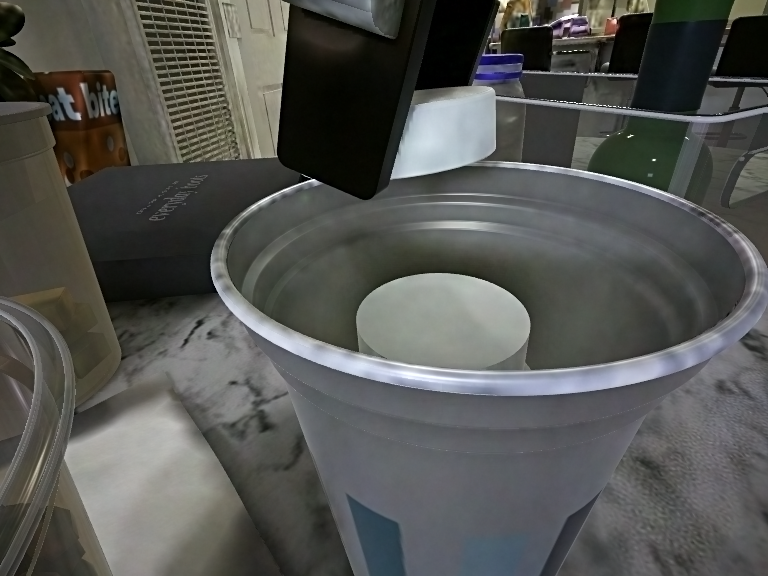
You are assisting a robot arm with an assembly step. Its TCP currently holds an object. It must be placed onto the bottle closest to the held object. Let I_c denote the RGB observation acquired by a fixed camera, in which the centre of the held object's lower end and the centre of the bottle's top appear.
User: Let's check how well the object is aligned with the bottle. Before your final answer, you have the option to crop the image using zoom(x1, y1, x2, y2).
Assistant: zoom(220, 130, 620, 530)
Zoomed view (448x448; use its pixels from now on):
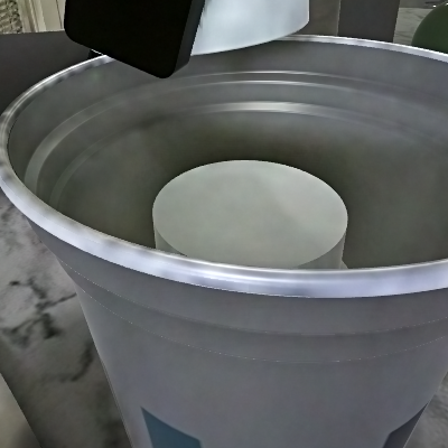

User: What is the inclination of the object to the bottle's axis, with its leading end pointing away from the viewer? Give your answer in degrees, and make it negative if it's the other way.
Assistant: -2

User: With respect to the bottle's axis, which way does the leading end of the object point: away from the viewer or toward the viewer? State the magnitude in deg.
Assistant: Toward, 2°

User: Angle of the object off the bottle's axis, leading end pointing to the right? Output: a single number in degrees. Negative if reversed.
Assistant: 4

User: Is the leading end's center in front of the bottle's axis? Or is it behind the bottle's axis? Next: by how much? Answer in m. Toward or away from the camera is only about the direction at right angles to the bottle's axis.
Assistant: Behind, 0.020 m

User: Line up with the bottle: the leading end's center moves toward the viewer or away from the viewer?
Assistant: Toward

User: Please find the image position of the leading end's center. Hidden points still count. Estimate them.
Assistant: (197, 30)

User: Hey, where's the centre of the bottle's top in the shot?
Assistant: (247, 205)

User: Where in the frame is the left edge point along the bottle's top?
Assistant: (152, 205)

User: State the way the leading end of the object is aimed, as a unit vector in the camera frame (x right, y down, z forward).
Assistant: [0.12, 0.87, 0.47]

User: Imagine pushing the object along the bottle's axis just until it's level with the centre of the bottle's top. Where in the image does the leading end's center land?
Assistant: (201, 160)
